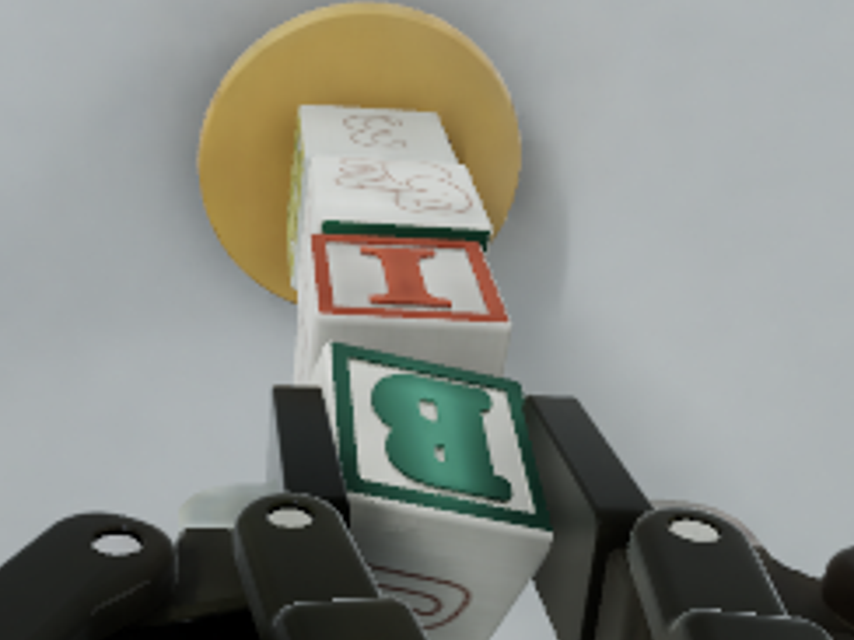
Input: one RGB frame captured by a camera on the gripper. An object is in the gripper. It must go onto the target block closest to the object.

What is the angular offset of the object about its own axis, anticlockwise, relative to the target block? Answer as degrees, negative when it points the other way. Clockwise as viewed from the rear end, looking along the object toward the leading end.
-12.1
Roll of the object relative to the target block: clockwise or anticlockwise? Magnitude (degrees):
12.1 degrees clockwise
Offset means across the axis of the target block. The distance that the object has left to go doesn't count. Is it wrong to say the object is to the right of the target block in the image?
Yes
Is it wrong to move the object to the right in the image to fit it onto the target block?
No
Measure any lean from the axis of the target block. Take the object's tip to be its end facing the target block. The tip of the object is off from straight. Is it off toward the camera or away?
toward
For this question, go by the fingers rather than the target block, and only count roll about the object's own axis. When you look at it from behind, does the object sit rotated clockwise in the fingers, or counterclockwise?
clockwise
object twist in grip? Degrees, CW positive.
+12.8°
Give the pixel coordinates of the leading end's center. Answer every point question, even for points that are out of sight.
x=390, y=430
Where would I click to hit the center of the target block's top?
x=402, y=404
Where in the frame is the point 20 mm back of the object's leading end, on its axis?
x=402, y=530
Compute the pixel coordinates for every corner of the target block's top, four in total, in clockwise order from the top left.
x=314, y=313, x=516, y=323, x=483, y=487, x=298, y=477
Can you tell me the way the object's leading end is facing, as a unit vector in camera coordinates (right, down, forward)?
[0.03, -0.64, 0.77]
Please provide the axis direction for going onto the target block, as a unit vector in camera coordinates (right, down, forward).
[0.03, -0.50, 0.86]
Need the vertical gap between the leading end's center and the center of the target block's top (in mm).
6.8
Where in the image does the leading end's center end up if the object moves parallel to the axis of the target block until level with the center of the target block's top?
x=385, y=406
